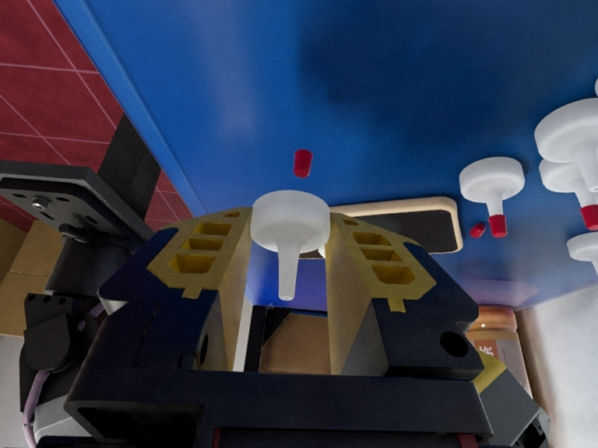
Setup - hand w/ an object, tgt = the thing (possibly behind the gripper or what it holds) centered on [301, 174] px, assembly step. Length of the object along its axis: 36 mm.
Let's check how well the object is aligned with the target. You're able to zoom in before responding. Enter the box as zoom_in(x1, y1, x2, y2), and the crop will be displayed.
zoom_in(230, 100, 410, 280)
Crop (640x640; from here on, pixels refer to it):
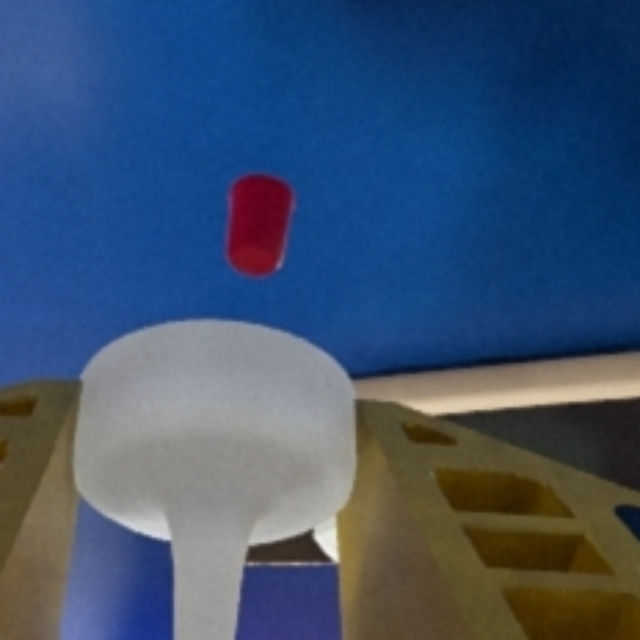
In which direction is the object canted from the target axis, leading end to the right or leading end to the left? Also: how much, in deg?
left, 3.7°
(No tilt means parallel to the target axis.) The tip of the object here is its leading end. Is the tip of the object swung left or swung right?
It's swung left.
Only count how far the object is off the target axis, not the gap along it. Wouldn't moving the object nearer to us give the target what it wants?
No
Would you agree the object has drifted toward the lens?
Yes
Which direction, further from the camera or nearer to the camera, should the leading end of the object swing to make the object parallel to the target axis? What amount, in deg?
nearer, 4.9°
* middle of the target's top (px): (254, 263)
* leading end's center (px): (217, 401)
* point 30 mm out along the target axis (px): (227, 482)
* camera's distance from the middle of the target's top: 15.0 cm
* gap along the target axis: 20.8 mm
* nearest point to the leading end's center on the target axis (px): (236, 411)
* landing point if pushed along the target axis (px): (236, 252)
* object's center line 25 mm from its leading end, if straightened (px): (190, 608)
